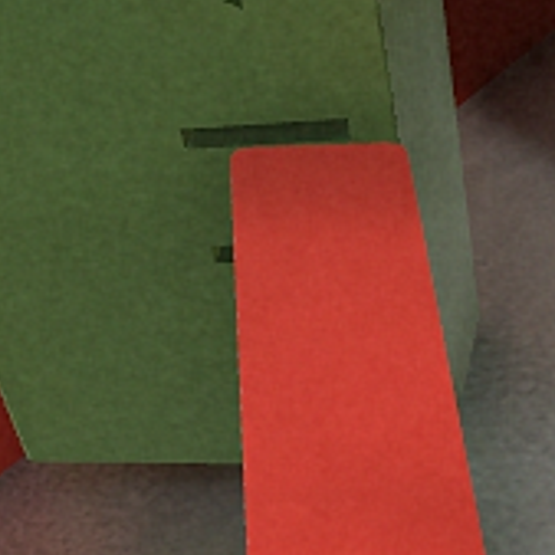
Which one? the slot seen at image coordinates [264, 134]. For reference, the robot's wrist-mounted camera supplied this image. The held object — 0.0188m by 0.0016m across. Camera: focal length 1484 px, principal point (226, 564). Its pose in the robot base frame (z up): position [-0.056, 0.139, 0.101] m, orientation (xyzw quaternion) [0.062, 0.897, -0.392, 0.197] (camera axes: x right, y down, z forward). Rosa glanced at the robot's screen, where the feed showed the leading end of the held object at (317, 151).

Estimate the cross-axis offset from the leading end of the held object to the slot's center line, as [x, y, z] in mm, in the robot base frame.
[8.3, -1.9, -0.3]

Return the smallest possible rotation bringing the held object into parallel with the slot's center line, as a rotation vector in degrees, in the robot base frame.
[5, -1, -15]

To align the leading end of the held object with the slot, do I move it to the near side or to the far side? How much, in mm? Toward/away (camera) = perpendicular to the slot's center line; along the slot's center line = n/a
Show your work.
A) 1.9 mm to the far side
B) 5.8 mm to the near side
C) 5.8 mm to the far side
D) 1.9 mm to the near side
Leading end at (317, 151), slot at (264, 134)
Gap along the axis ≈ 7.7 mm
Pushed straight in, it lands at (331, 113)
Its miss has a component of 45.1 px to the near side
Scale that way ≈ 7.73 px/mm
Offset = 45.1 / 7.73 = 5.8 mm
So: C

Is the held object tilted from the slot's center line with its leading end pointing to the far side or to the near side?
Far side

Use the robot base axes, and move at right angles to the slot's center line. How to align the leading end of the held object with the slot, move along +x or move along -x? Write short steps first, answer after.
Move right ≈ -6.1 mm, along [-0.73, 0.16, -0.66]
Move to the far side ≈ 5.8 mm, along [0.65, -0.15, -0.75]
x: -6.1 × -0.73 + 5.8 × 0.65 = 8.2 mm
So: +x

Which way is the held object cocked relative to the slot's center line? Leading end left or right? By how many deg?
Left, 14 degrees

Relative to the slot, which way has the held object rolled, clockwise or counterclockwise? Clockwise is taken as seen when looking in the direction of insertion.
Clockwise

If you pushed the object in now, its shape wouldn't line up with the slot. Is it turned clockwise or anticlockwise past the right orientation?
It's turned clockwise past it.

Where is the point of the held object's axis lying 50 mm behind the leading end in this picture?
(355, 472)

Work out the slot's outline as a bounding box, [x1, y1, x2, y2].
[179, 118, 351, 149]

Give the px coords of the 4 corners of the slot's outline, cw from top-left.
(179, 129), (347, 118), (351, 139), (185, 149)

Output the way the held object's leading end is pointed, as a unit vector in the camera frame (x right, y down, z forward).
[-0.02, -0.73, 0.68]

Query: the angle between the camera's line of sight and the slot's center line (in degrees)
34 degrees
